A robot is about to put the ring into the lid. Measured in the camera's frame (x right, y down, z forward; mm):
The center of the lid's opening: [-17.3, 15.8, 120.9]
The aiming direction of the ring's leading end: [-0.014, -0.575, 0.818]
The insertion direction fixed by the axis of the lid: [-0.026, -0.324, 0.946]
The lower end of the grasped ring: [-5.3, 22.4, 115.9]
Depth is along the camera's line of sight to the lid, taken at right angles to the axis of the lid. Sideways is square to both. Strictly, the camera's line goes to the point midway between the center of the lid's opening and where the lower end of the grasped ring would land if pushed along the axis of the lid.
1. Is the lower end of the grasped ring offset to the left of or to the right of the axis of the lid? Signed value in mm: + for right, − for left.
12
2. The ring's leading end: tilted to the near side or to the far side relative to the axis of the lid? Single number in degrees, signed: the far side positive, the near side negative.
-16.1
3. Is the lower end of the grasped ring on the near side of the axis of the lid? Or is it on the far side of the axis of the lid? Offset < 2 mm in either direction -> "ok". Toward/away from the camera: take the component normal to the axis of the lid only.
Far side
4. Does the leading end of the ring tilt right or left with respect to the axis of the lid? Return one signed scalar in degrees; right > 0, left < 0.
-1.8
